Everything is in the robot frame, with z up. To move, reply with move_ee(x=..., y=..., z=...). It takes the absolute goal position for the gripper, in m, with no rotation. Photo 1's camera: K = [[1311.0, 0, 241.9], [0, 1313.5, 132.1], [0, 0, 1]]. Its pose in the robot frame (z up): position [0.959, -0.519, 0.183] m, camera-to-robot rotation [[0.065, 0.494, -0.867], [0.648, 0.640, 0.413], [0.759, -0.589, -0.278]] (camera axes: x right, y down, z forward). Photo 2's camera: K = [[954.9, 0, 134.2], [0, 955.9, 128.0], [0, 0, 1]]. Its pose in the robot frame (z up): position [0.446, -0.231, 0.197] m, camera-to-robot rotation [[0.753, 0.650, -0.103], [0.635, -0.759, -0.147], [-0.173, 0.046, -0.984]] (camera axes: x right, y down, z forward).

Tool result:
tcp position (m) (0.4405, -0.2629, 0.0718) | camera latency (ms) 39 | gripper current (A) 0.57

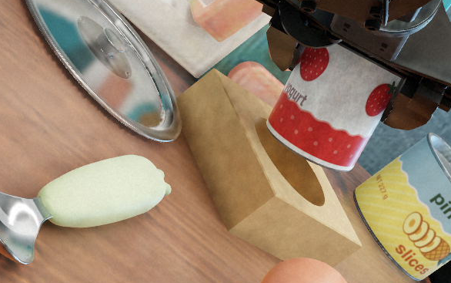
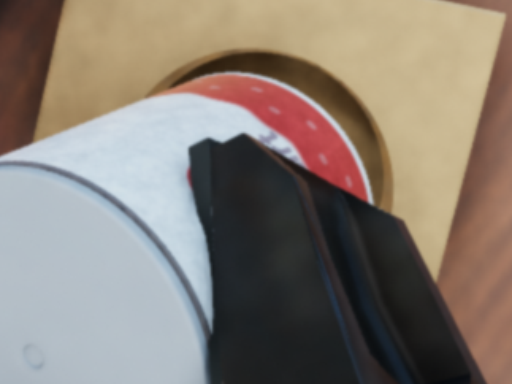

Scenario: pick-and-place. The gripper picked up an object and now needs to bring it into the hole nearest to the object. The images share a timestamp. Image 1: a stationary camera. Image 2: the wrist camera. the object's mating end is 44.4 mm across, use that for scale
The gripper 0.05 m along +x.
move_ee(x=0.4905, y=-0.2629, z=0.0718)
